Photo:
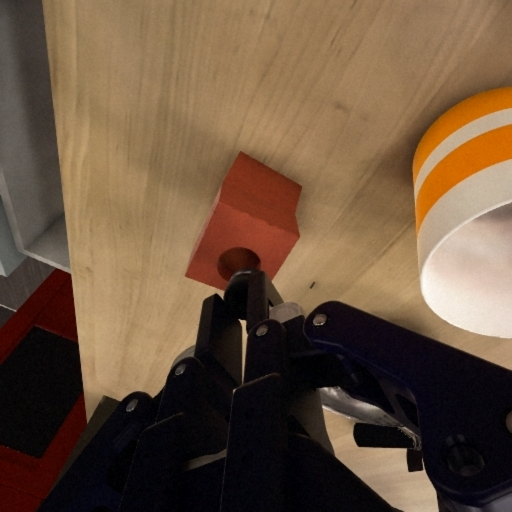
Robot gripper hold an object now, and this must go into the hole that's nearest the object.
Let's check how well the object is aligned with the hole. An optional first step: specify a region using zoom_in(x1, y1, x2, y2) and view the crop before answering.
zoom_in(210, 230, 320, 340)
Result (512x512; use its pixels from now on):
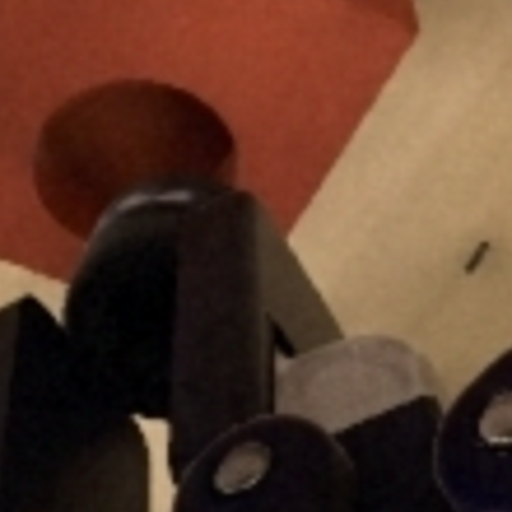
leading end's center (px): (183, 263)
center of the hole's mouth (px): (135, 169)
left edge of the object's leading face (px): (87, 255)
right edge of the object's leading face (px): (280, 272)
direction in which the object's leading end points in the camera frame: [0.09, -0.32, 0.94]
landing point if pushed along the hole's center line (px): (185, 187)
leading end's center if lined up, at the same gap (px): (130, 245)
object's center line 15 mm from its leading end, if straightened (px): (181, 360)

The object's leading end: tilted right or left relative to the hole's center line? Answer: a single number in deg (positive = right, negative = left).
6

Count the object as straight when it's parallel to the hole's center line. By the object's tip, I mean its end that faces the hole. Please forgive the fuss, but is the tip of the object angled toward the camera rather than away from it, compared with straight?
No

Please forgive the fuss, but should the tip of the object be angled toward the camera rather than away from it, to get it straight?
Yes

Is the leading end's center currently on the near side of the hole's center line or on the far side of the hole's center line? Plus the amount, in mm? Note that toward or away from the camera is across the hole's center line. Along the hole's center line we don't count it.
far side, 2.1 mm

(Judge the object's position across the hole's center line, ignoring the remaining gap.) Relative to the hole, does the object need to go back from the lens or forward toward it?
Forward toward the lens, 2.1 mm.

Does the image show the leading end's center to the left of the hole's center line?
no

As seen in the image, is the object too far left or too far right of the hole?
Too far right
